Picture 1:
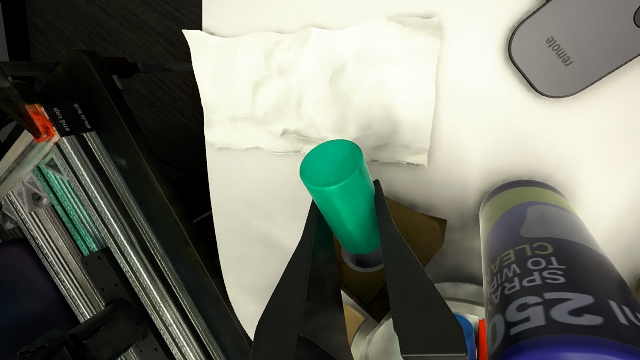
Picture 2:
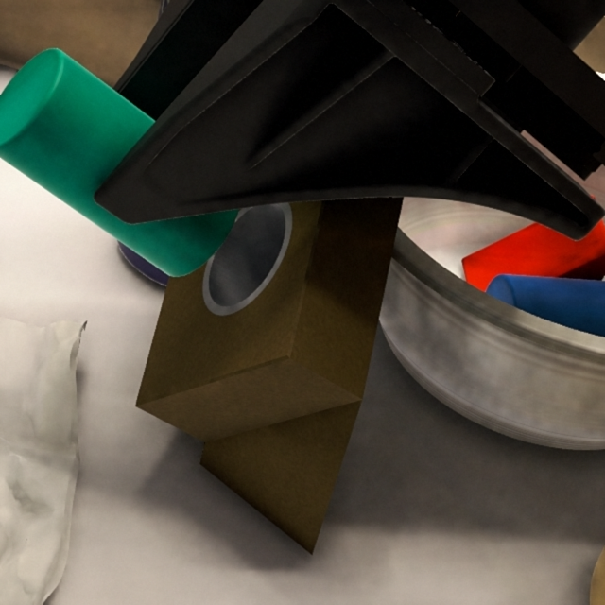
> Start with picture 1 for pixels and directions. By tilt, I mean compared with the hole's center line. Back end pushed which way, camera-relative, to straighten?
Away from the camera.

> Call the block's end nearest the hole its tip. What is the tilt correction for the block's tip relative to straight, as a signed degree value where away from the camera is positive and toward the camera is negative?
-4.7°
